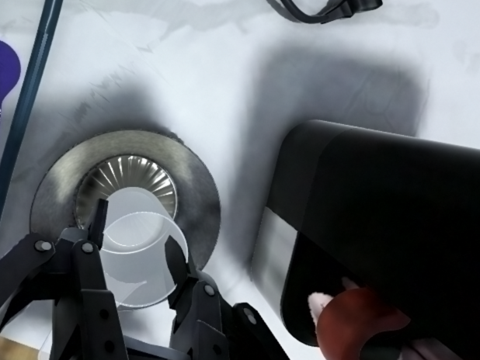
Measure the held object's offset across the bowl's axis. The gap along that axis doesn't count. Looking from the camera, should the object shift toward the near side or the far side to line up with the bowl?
Far side
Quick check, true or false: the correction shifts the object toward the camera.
False
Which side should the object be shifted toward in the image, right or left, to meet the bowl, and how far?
Left, 1.6 mm
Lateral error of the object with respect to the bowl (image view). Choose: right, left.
Right
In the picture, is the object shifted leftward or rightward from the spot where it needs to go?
It's shifted rightward.
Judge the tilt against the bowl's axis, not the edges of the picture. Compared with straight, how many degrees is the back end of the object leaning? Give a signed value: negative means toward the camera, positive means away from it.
-4°
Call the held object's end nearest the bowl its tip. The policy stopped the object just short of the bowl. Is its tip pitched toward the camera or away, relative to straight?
Its tip is pitched away from the camera.
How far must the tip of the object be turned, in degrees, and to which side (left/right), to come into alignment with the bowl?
2 degrees, right
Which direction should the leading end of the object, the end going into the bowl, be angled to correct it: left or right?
right
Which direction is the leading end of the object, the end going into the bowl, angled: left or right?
left
